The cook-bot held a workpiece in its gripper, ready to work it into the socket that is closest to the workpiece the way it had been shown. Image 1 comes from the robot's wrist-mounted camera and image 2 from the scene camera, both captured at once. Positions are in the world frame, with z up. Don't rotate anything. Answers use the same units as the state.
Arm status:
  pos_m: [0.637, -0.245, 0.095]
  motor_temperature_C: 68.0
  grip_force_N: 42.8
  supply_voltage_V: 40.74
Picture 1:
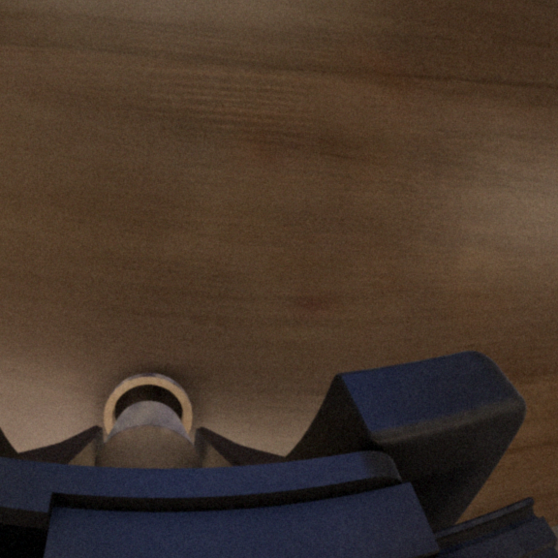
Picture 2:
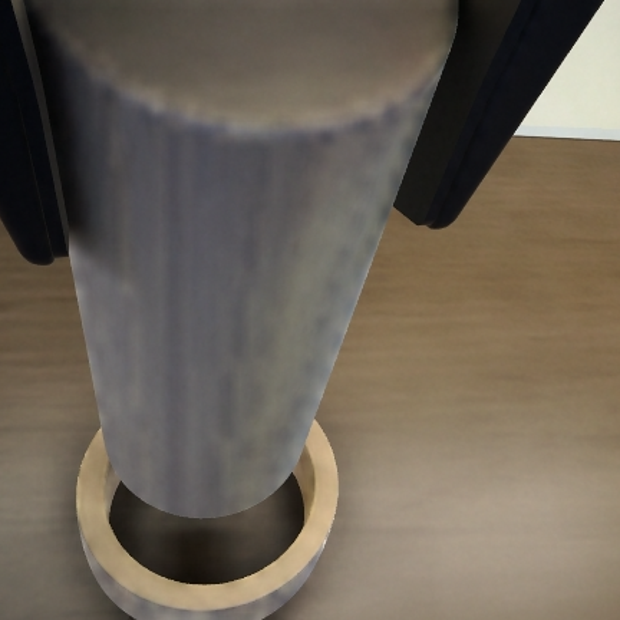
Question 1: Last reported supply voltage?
40.74 V
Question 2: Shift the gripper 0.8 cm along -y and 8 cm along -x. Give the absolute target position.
[0.557, -0.253, 0.095]
